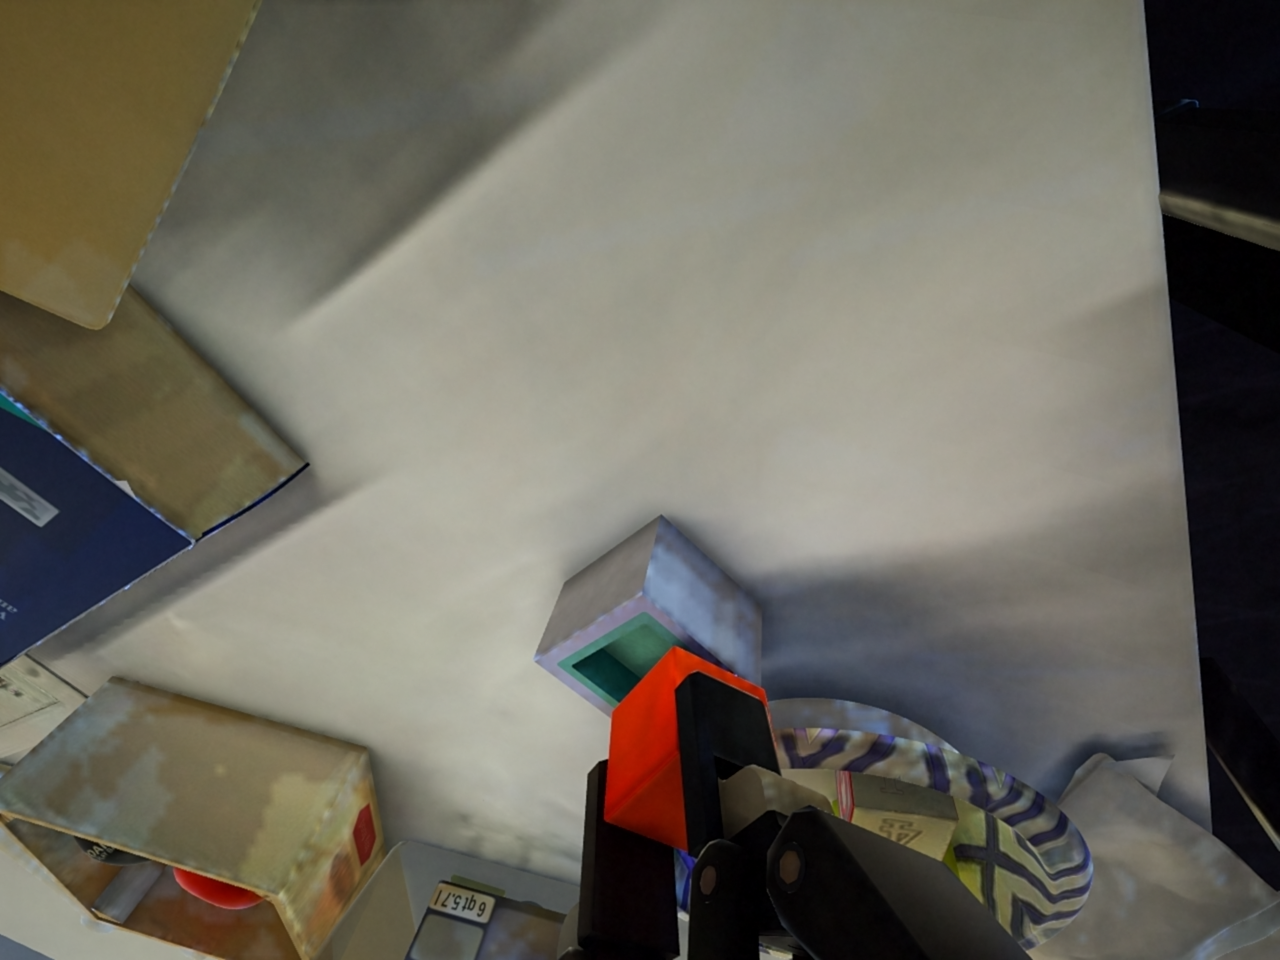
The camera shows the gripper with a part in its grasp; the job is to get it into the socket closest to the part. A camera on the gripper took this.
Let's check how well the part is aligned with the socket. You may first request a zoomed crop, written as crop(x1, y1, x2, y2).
crop(420, 410, 890, 880)
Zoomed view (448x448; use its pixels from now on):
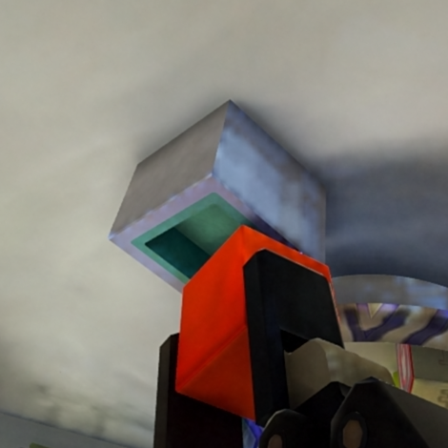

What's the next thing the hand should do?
Tilt the part's back end 9° to the left and 5° further from the camera, pivoting on its leading end. Roll it 12° clockwise, as seen from its back end. Shift the part 12.3 mm to the left and 1.9 mm further from the camera. Then slide it straight in.

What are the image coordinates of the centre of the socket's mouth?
[214, 253]

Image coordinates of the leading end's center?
[254, 276]

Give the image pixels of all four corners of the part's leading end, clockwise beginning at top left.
[241, 222], [329, 265], [265, 323], [181, 286]

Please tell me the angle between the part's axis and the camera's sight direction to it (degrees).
50°

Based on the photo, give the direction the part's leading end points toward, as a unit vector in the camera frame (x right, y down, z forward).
[0.01, -0.49, 0.87]

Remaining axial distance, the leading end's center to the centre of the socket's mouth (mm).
6.3 mm

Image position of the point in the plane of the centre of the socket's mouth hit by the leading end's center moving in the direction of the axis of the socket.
[256, 257]
